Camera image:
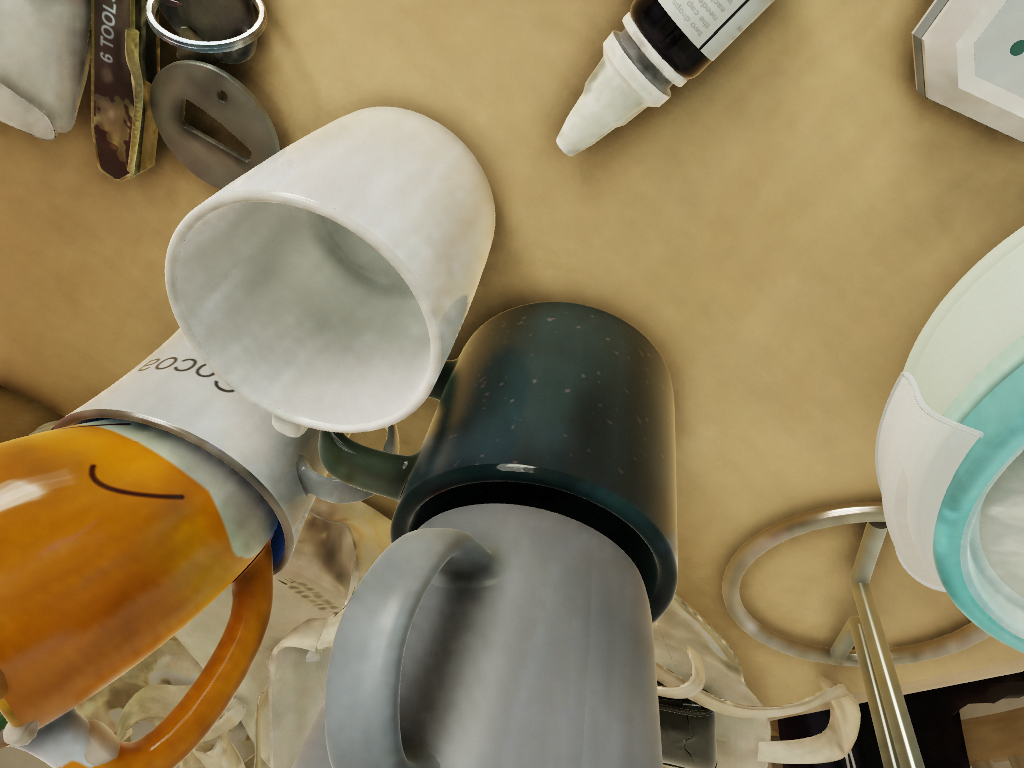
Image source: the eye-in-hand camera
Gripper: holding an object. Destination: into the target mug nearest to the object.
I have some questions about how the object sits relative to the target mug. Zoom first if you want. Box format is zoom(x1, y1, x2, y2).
zoom(330, 338, 760, 768)
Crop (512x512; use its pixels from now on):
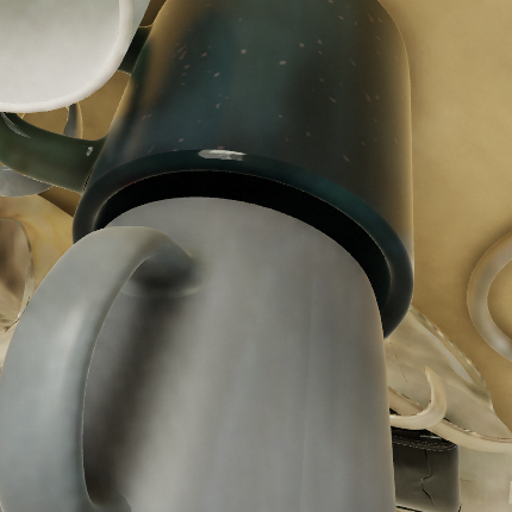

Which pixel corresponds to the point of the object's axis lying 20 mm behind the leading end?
(215, 362)

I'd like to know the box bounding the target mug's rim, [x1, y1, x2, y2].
[86, 172, 394, 362]

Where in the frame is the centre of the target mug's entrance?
(234, 279)

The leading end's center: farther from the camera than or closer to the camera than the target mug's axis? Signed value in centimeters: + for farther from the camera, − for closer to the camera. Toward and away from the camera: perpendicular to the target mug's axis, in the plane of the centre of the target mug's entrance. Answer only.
-0.55

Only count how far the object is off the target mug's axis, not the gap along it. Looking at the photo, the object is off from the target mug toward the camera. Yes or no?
Yes

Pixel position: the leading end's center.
(229, 290)

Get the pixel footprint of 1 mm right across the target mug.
3.7

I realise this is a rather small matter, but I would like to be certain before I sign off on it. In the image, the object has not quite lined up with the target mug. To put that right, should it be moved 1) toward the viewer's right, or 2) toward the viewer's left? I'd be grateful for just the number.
1

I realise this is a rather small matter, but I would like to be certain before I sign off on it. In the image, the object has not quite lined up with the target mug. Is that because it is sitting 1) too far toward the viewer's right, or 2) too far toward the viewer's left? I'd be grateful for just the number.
2

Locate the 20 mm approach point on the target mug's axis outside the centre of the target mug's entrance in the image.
(221, 347)

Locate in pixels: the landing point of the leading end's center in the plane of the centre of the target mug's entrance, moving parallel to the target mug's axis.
(233, 267)
